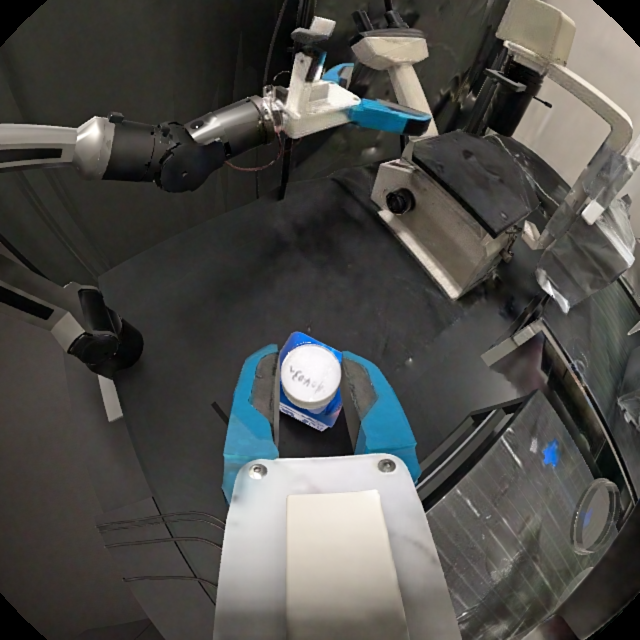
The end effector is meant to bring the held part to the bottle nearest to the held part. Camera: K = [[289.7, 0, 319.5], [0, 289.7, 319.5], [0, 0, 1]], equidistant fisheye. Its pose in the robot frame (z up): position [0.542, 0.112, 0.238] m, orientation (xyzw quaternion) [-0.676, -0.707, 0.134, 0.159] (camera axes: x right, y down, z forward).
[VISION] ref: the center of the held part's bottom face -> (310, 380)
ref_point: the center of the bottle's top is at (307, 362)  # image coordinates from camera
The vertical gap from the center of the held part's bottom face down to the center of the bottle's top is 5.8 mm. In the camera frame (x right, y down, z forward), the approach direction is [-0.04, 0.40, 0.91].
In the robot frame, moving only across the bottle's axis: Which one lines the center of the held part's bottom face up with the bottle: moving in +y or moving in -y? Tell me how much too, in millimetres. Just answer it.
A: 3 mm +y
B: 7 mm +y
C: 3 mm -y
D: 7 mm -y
C
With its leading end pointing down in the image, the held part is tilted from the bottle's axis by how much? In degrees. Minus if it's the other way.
1
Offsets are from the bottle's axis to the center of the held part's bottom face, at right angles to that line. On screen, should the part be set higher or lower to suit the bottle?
higher
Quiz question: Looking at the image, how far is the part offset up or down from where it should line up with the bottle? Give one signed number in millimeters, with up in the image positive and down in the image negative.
-15 mm
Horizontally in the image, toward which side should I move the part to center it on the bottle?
The left.
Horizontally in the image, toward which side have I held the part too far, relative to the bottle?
The right.
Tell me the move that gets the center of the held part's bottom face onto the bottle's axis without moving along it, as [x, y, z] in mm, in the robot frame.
[-15.4, -2.5, 0.0]
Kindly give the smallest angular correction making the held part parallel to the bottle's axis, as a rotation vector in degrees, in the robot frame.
[0, 1, 0]
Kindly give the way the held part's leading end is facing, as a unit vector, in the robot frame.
[0.02, 0.00, -1.00]
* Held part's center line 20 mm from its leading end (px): (310, 373)
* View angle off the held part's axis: 13°
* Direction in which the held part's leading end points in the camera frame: [-0.04, 0.42, 0.90]
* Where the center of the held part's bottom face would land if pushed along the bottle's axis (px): (310, 382)
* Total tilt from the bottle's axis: 1°
